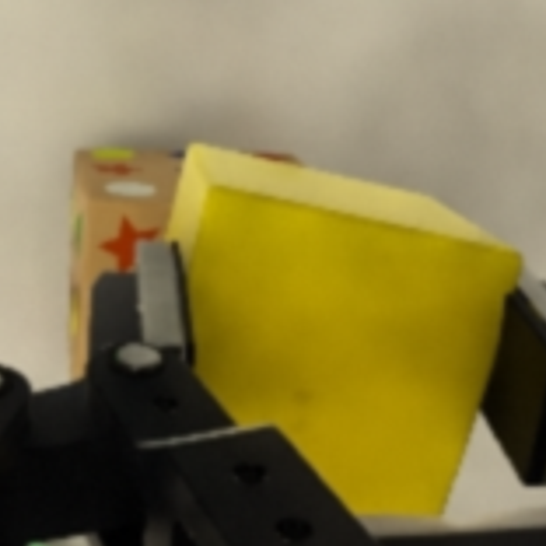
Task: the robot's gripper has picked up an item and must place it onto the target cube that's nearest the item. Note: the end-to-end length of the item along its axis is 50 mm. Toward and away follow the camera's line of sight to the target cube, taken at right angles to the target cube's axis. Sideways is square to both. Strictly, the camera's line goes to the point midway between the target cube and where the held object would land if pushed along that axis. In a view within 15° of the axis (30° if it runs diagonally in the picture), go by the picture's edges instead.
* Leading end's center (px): (282,292)
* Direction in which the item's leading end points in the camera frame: [0.05, -0.14, 0.99]
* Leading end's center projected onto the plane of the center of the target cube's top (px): (277,284)
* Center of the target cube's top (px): (212,336)
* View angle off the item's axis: 18°

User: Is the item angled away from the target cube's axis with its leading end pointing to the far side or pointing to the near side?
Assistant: Far side

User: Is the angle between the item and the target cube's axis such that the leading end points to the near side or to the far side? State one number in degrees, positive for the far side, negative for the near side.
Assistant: 5
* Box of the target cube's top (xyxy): [70, 199, 359, 456]

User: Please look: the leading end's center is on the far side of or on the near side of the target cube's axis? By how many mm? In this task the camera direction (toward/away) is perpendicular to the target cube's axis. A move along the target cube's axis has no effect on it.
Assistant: Near side, 3.6 mm

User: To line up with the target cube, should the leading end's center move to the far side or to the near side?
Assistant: Far side

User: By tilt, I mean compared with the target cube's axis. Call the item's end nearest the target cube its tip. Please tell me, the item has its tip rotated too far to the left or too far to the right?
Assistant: Too far to the right.

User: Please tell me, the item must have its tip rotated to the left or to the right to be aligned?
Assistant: To the left.
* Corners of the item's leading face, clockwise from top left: (188,140), (433,196), (364,429), (128,383)

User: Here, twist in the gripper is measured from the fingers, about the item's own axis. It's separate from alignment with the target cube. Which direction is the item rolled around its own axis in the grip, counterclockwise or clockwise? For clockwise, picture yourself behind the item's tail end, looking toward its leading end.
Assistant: Clockwise
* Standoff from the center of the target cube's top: 4.6 mm

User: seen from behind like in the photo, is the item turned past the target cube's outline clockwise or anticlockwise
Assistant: clockwise

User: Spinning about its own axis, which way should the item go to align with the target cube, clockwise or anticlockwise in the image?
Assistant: It should go anticlockwise.
